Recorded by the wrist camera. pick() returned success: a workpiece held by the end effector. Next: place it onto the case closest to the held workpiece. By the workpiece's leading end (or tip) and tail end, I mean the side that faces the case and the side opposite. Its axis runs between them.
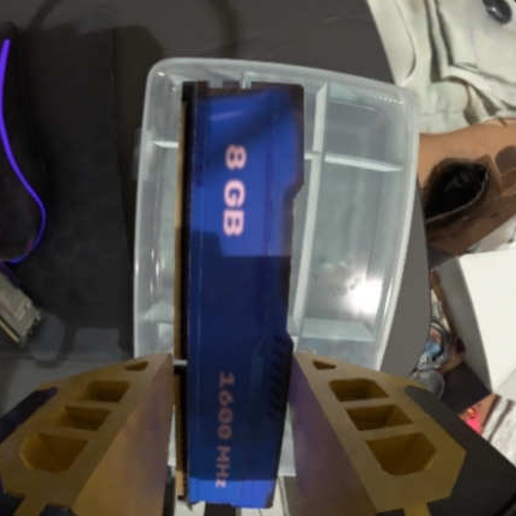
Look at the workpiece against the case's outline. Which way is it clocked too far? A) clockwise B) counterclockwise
B
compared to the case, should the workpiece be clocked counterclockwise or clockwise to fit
clockwise
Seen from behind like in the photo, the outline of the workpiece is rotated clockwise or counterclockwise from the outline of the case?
counterclockwise
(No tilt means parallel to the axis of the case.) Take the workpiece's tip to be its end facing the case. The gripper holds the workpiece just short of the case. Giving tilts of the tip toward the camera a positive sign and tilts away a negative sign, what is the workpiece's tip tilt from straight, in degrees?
-6°
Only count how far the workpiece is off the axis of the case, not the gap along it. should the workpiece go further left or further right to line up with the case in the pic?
further right
